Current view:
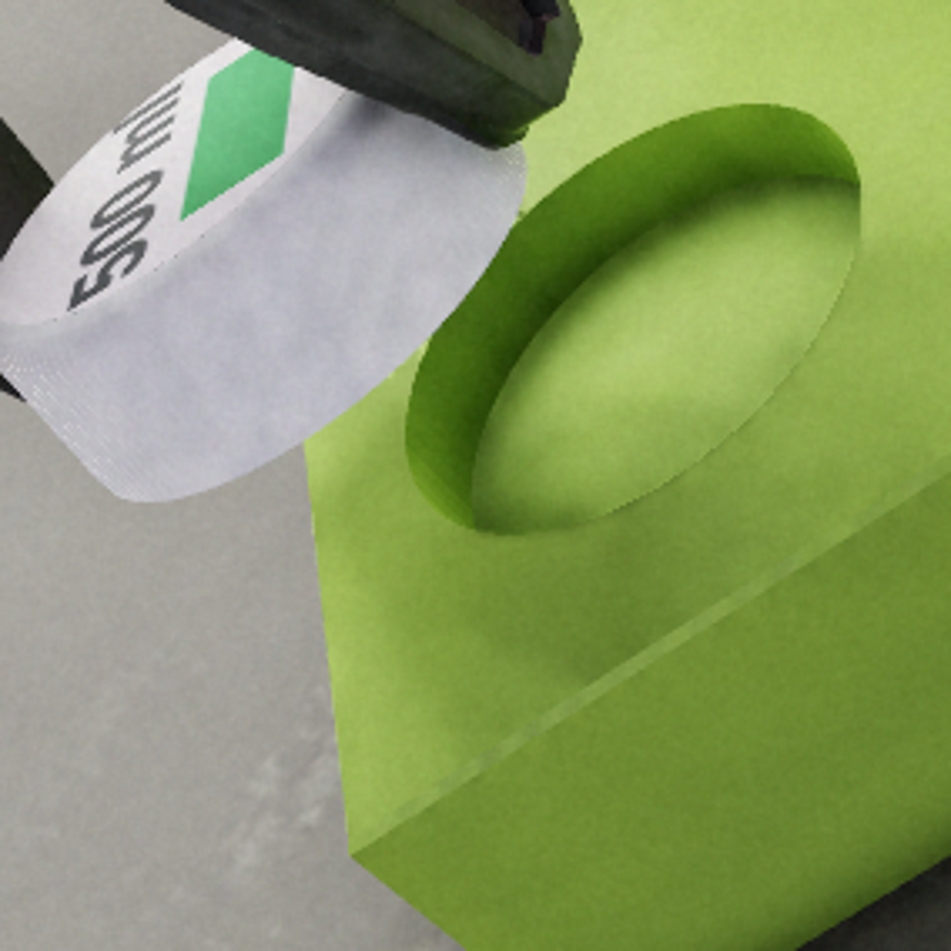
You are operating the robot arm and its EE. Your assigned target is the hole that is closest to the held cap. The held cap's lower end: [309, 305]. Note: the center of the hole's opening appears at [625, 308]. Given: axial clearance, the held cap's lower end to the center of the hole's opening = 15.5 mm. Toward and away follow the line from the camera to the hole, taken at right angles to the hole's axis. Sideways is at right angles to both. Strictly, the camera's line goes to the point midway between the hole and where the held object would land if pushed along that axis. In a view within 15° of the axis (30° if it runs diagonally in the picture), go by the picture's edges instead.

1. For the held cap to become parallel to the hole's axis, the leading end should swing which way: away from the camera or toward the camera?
Away
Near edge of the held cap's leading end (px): [375, 387]
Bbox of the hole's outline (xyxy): [406, 104, 861, 534]
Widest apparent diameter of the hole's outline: 549 px
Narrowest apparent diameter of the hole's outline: 300 px
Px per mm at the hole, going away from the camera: 8.4
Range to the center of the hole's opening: 16.7 cm
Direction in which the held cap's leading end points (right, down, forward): [0.54, 0.70, 0.47]
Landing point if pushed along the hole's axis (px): [461, 454]
